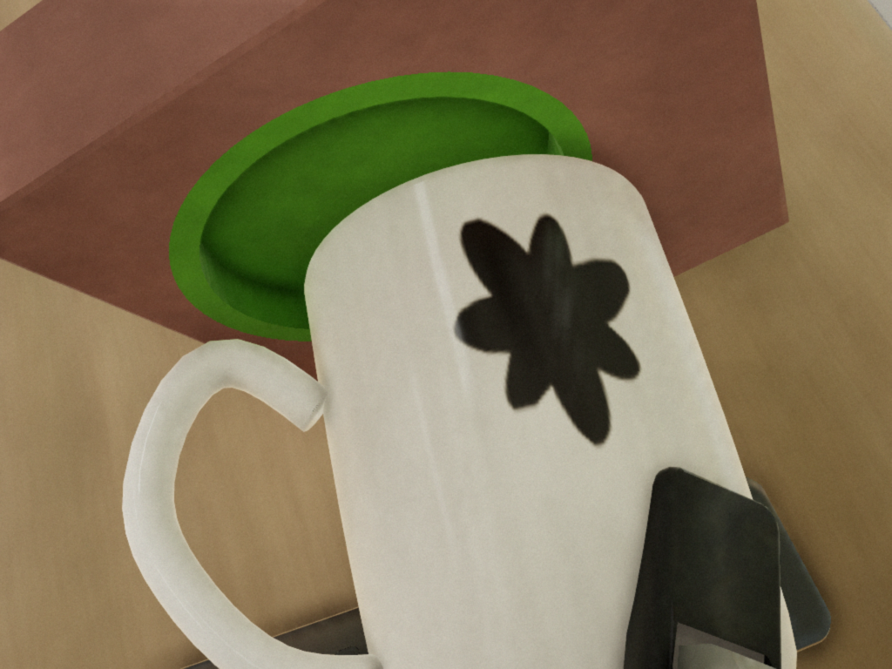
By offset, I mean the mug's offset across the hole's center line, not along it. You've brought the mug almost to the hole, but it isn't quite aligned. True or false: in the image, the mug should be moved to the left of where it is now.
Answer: True
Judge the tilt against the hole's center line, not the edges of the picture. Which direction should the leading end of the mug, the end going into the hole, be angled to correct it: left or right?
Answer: left
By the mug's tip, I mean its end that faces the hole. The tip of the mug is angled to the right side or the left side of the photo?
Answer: It is angled to the right side.
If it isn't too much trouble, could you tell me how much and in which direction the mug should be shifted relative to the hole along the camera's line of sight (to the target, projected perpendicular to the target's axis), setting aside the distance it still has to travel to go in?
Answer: 11.3 mm toward the camera
